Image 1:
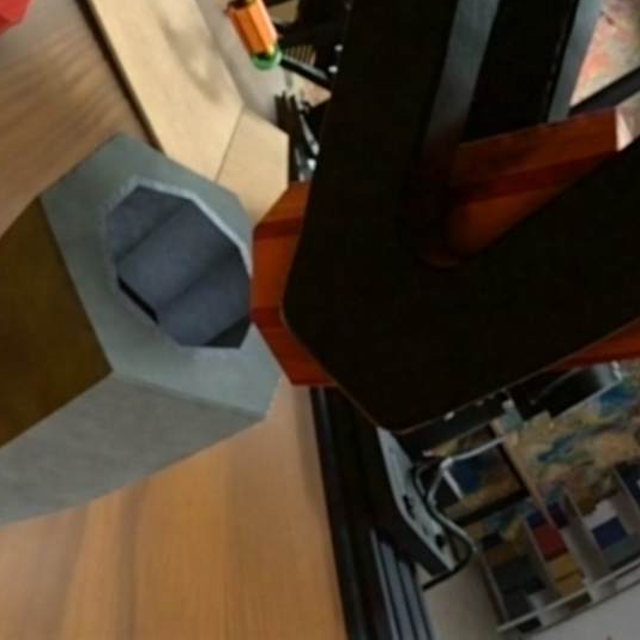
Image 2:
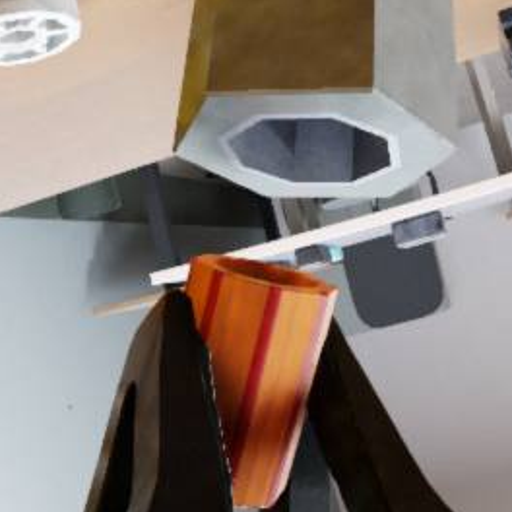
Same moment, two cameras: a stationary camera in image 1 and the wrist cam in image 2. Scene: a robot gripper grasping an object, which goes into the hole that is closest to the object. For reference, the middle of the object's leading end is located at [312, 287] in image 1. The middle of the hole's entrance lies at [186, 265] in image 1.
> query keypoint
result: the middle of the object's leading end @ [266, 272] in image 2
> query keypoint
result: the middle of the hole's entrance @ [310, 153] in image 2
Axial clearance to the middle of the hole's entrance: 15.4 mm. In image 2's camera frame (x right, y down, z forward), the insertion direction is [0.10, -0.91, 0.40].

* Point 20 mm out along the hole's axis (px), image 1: [298, 175]
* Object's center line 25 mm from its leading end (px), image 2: [228, 425]
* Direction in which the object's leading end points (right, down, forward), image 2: [0.23, -0.97, 0.00]
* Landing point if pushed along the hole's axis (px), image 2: [274, 176]
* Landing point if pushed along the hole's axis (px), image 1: [220, 349]

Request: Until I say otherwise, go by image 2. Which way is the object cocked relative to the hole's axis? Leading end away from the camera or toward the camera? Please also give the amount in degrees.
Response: Toward, 23°

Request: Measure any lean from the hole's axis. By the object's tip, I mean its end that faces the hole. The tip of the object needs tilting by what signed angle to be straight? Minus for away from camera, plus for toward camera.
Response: -23°

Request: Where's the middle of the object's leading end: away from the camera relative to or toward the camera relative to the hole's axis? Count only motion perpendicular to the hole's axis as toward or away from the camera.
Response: Away

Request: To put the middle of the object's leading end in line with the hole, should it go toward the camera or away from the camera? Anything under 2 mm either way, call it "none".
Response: Toward

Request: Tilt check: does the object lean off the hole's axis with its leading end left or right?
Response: Right

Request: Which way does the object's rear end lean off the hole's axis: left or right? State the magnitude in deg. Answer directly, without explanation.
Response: Left, 9°

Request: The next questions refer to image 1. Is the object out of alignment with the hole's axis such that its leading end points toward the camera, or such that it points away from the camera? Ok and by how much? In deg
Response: Away, 8°

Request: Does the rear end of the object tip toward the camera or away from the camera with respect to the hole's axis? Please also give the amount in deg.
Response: Toward, 8°
